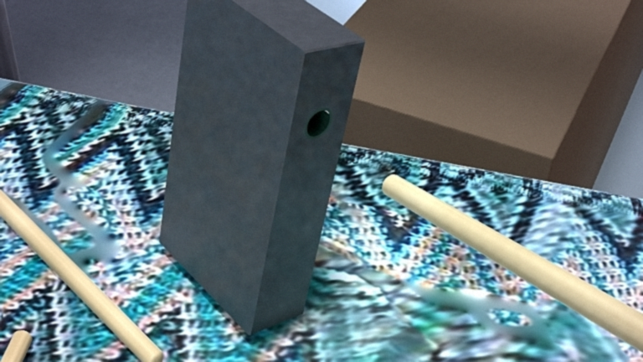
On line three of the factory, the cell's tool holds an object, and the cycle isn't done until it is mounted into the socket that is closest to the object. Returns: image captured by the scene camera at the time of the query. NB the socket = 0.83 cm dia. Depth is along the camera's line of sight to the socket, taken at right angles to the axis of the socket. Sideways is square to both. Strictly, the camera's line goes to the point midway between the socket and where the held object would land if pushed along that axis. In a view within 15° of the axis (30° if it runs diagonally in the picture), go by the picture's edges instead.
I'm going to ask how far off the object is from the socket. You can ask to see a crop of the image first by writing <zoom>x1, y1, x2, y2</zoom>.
<zoom>300, 70, 510, 280</zoom>
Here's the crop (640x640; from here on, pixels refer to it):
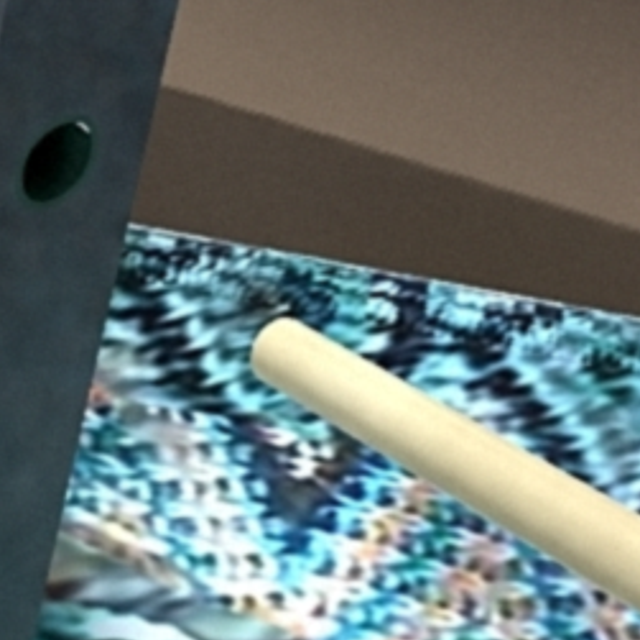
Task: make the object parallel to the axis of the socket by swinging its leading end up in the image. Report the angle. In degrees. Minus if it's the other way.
+5
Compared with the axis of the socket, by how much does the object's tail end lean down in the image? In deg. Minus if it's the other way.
-5
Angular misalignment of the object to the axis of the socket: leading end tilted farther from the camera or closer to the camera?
farther
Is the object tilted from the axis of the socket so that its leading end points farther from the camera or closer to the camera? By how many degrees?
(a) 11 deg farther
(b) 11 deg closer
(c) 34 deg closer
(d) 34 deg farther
a
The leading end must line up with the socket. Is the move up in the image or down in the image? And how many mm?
up, 1.3 mm
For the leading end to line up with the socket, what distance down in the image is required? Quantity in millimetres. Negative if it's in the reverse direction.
-1.3
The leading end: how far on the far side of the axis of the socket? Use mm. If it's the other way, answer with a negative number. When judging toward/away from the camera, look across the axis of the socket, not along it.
+1.6
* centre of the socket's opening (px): (57, 162)
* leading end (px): (269, 345)
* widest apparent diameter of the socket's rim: 91 px
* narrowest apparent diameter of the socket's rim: 56 px
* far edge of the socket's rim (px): (79, 179)
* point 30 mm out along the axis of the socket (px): (273, 328)
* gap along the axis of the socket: 29.7 mm
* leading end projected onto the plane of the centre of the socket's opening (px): (56, 180)
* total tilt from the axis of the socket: 12 deg
